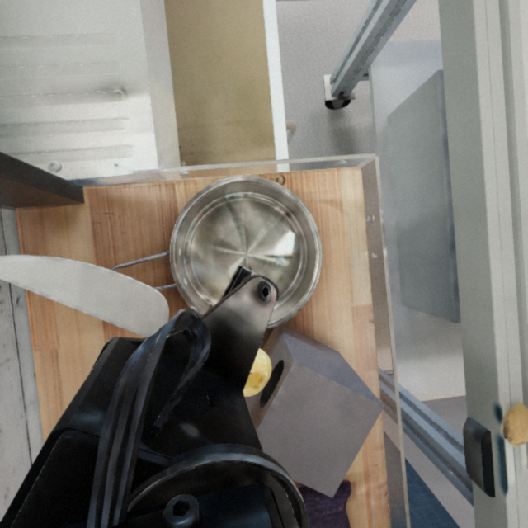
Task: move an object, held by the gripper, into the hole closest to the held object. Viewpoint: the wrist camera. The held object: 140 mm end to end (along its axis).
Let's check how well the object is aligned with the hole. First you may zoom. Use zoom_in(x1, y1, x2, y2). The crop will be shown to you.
zoom_in(80, 200, 350, 470)
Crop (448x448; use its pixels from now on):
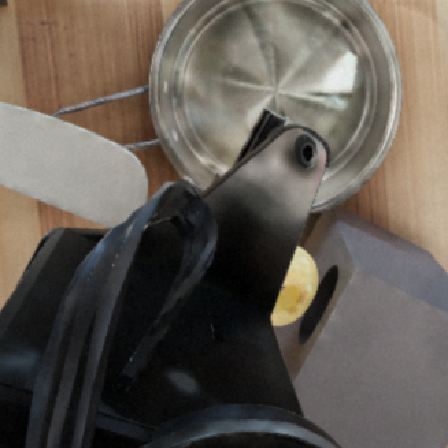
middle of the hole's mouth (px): (318, 304)
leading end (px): (311, 298)
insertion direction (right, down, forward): [0.88, 0.47, 0.09]
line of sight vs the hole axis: 74 degrees
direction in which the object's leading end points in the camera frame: [0.85, 0.49, 0.21]
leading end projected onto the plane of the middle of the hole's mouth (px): (319, 302)
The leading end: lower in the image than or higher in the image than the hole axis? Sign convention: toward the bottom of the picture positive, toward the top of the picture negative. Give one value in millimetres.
-0.6
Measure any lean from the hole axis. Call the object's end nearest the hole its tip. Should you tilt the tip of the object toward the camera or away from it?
toward
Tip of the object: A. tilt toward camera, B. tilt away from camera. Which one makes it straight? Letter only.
A
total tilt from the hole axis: 7 degrees
